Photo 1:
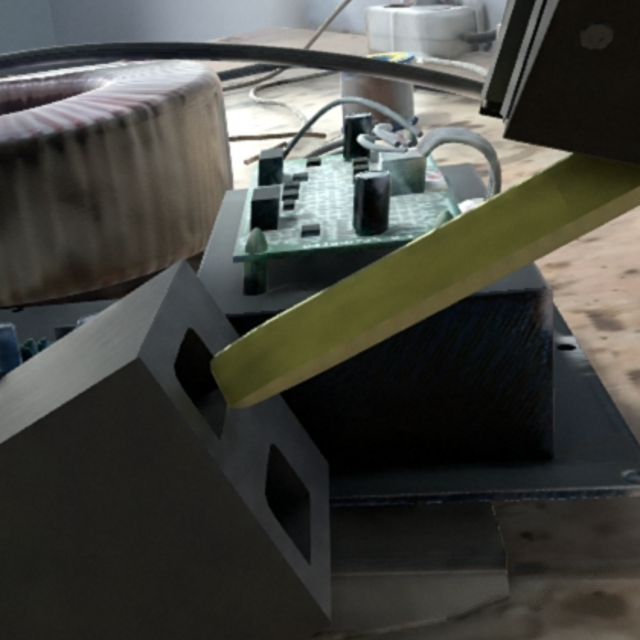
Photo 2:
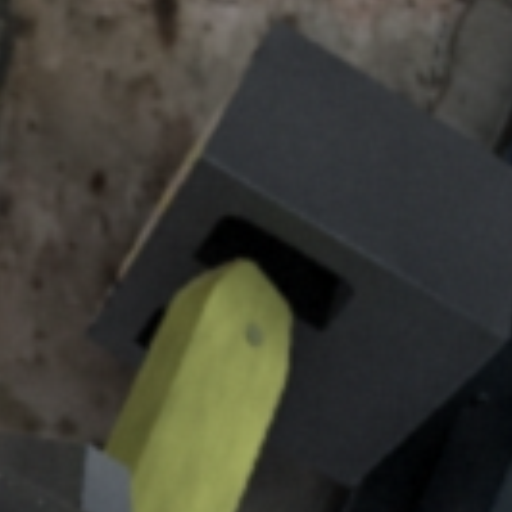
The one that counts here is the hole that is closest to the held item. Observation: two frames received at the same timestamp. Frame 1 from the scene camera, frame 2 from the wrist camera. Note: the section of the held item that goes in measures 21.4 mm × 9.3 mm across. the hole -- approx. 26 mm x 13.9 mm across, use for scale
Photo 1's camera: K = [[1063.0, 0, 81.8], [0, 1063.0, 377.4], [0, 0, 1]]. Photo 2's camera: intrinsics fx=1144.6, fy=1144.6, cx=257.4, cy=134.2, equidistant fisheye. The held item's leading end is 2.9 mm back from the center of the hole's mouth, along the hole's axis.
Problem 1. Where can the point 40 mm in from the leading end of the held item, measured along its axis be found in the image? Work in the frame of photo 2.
[173, 470]
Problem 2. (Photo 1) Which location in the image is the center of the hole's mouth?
[203, 377]
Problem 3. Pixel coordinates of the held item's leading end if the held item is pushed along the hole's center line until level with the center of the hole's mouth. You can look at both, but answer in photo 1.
[211, 394]
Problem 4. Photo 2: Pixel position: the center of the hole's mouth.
[275, 272]
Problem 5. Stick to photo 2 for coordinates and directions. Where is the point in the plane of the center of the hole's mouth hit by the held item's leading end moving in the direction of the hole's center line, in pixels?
[258, 275]
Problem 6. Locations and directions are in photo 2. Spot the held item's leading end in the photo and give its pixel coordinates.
[253, 286]
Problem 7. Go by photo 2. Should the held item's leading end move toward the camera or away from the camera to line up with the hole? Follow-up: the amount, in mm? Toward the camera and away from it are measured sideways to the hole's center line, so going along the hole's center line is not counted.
toward, 2.2 mm
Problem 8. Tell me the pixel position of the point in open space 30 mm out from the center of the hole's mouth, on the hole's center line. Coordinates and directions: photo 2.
[224, 398]
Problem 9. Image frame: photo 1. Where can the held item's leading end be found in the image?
[225, 385]
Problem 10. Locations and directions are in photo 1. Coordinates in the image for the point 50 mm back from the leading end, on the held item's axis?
[513, 233]
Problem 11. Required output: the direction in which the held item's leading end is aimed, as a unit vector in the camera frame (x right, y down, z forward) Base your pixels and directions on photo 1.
[-0.81, 0.46, 0.35]
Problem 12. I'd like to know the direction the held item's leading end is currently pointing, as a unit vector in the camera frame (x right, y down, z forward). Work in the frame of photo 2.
[0.29, -0.57, 0.77]
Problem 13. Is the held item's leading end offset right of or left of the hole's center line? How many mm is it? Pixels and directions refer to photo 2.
left, 2.5 mm
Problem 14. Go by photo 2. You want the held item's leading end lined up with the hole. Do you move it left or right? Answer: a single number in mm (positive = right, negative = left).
+2.5
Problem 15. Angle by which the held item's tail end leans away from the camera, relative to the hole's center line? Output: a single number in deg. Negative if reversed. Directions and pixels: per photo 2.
+3
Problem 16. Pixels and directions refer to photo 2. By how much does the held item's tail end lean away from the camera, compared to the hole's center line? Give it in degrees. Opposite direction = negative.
+3
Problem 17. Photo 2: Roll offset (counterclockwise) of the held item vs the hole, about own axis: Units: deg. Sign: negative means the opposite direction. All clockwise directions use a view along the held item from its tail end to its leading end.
-25
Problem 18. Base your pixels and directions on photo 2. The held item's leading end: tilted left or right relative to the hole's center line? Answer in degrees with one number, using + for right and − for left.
0
